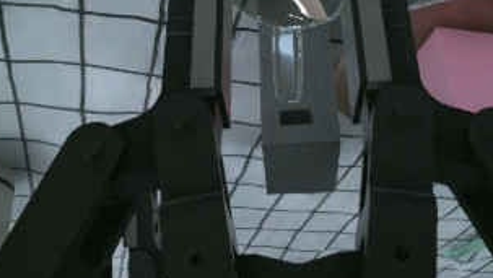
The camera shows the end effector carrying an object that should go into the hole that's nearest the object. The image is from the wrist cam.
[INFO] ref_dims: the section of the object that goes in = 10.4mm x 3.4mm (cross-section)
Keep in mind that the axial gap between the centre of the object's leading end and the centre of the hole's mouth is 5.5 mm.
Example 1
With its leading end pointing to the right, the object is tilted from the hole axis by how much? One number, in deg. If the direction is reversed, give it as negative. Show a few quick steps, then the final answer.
Leading end at (288, 98)
50 mm back along its center line: (288, 59)
If it were straight, that would be at (286, 25)
The difference has a component of 1.1 px to the right
At about 2.88 px/mm, that's 1.1 / 2.88 = 0.4 mm
Its back end leans asin(0.4 / 50) = 0° that way
Answer: 0
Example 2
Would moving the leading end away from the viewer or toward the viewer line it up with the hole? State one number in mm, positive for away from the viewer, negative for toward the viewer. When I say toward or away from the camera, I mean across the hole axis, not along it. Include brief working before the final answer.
Leading end at (288, 98), hole at (295, 117)
Gap along the axis ≈ 5.5 mm
Pushed straight in, it lands at (288, 105)
Its miss has a component of 11.9 px away from the viewer
Scale that way ≈ 2.06 px/mm
Offset = 11.9 / 2.06 = 5.8 mm
Answer: -5.8
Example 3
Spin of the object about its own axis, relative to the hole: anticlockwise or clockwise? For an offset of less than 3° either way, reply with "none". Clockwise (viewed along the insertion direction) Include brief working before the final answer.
Across its leading end, its midline runs from (279, 97) to (297, 99)
Matched to the hole, that would run from (279, 99) to (297, 98)
So it's rolled about 9° clockwise
Answer: clockwise
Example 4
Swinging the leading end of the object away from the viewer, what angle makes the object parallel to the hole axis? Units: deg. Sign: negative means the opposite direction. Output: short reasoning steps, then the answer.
If it were straight, the object would be seen about 31° from end-on
It's seen about 16° from end-on
Its back end leans 31 - 16 = 15° toward the viewer, so its leading end points away from the viewer
Answer: -15
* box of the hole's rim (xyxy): [278, 109, 312, 125]
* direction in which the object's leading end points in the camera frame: [0.04, 0.32, 0.95]
